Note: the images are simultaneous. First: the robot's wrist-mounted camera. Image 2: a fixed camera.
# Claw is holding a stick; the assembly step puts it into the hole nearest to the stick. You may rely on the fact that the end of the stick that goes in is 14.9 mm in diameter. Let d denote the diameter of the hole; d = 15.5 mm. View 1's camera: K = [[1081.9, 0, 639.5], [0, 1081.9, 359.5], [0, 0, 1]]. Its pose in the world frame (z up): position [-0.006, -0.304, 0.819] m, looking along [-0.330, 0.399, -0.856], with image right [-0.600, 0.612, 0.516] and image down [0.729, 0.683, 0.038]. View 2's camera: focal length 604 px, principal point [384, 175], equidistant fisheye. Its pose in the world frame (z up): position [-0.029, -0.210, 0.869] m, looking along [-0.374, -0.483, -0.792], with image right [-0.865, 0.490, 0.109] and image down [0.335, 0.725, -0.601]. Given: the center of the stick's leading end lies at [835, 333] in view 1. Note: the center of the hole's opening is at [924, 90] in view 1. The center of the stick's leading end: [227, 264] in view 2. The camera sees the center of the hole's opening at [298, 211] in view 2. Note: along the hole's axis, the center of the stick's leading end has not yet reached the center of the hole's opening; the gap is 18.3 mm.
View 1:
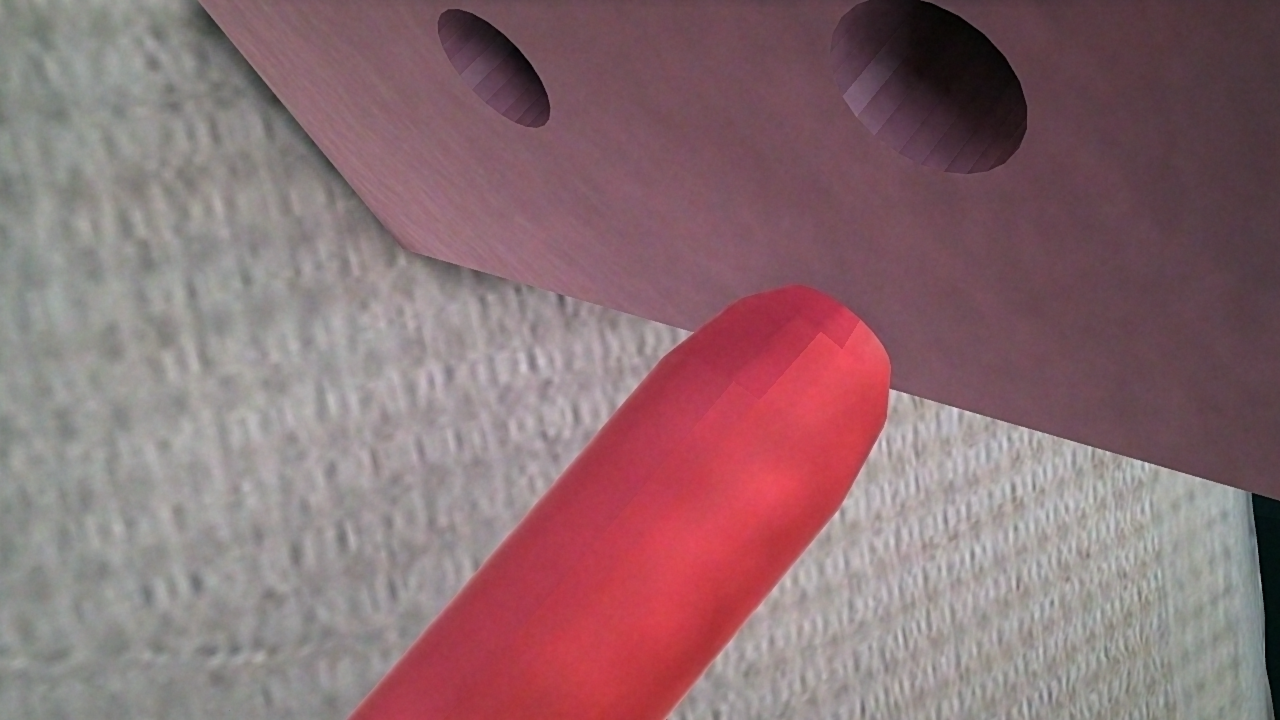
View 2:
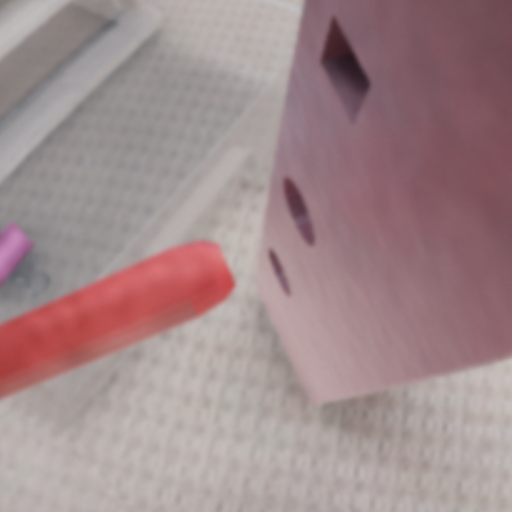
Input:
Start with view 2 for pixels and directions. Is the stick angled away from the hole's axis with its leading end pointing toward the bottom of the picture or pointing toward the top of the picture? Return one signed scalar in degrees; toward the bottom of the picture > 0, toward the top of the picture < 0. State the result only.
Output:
-1
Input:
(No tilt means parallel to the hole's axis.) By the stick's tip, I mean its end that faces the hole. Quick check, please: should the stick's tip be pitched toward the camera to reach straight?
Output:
No
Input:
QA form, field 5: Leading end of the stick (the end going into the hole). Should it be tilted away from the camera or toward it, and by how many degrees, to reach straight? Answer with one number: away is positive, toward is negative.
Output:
5°
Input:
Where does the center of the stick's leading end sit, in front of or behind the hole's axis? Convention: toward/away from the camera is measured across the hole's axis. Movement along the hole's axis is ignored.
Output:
In front
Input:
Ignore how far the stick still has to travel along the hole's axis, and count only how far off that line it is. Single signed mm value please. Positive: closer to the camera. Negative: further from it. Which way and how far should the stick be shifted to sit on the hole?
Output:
-3.5
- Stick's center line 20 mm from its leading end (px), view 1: [638, 557]
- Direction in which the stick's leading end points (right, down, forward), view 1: [0.66, -0.70, 0.27]
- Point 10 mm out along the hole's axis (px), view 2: [254, 228]
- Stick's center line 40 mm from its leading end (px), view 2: [49, 337]
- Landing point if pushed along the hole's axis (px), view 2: [310, 231]
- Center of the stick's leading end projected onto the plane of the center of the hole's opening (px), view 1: [971, 151]
